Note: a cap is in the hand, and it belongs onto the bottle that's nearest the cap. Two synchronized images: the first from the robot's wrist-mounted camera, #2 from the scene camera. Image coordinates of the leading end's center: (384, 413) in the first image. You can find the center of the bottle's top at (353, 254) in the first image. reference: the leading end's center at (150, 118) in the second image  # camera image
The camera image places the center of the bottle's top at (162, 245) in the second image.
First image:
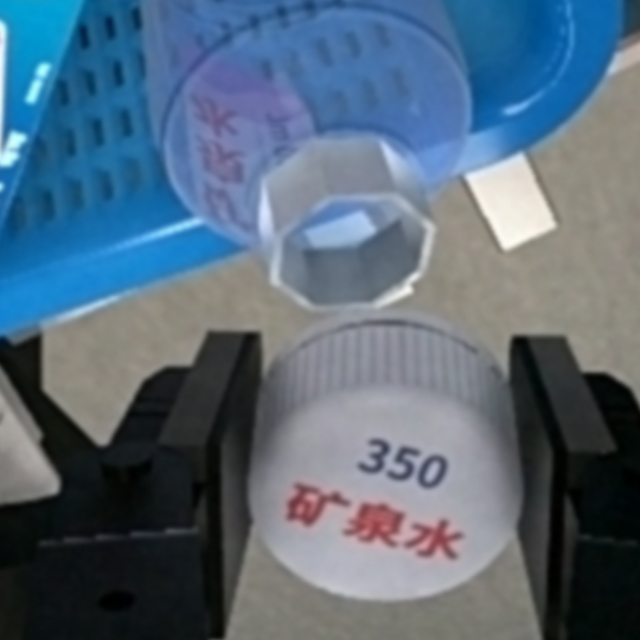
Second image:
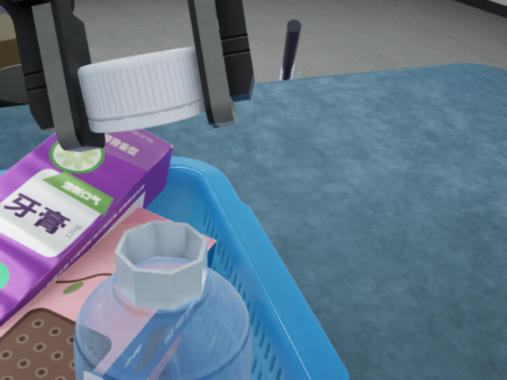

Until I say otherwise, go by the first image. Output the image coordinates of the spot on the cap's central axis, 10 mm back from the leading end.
(385, 465)
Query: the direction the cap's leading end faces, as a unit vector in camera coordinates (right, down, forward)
[0.01, -0.45, 0.89]
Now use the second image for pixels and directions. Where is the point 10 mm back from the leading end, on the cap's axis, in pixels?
(143, 82)
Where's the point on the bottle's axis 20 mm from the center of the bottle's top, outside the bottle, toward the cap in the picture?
(161, 187)
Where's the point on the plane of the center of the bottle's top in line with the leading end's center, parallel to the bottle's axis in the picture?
(154, 228)
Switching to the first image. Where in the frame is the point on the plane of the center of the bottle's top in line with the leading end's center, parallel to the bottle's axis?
(332, 218)
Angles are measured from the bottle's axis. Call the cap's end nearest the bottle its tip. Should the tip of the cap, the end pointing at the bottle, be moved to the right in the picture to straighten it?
No
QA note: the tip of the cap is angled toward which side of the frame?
Right
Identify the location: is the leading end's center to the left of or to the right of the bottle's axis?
left
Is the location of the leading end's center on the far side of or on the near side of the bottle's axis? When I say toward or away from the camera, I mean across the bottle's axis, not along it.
near side
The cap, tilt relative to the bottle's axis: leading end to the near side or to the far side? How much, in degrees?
17° to the far side
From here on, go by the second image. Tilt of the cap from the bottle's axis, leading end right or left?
right
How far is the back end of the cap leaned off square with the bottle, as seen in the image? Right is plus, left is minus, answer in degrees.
-11°
